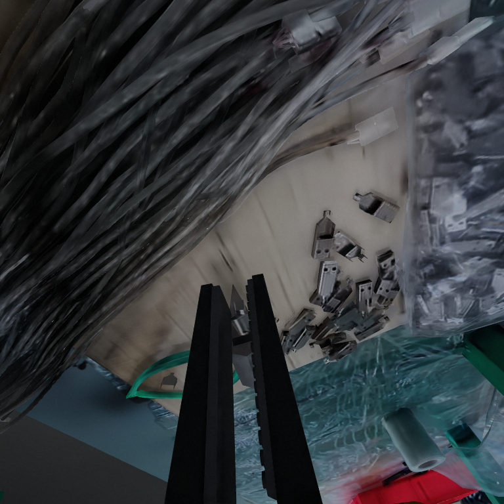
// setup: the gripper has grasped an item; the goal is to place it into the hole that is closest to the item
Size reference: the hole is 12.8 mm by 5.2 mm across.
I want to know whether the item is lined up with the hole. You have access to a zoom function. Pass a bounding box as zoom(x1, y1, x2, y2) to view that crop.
zoom(180, 250, 310, 380)
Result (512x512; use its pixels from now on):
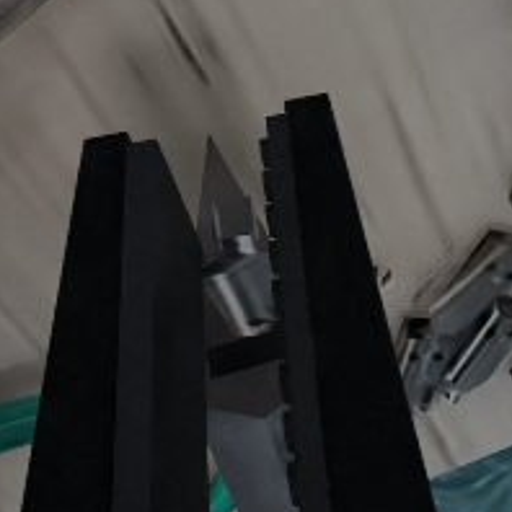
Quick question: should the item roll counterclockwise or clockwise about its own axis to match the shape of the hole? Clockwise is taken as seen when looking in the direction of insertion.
Counterclockwise
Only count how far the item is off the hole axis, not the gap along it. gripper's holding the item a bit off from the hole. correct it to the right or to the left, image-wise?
to the left
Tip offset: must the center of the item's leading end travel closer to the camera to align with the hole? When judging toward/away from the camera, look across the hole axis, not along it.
No
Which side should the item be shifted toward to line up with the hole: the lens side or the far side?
the far side
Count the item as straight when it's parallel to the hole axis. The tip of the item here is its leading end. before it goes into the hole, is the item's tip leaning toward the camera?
no
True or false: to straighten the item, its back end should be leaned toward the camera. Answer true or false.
false
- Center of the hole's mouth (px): (251,351)
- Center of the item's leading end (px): (278,313)
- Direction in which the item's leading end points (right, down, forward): [0.14, 0.54, 0.83]
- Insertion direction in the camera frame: [0.20, 0.79, 0.58]
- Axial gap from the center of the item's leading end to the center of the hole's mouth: 12 mm
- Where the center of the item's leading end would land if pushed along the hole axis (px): (295,364)
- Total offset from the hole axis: 7 mm
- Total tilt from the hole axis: 21 deg
